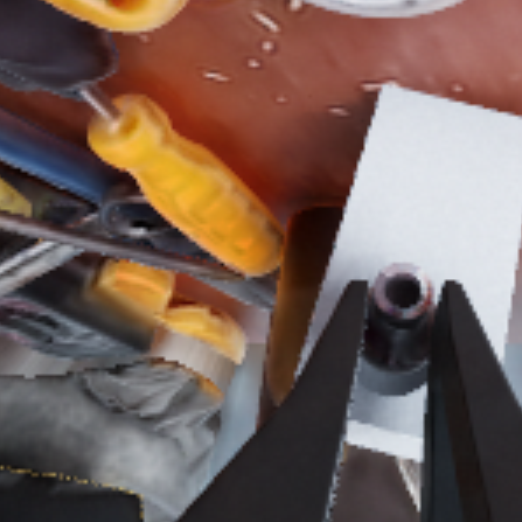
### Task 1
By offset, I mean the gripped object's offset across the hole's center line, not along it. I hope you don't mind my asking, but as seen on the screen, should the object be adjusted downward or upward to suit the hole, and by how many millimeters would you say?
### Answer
Downward, 1.7 mm
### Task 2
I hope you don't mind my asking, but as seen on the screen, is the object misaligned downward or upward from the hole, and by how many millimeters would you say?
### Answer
Upward, 1.7 mm
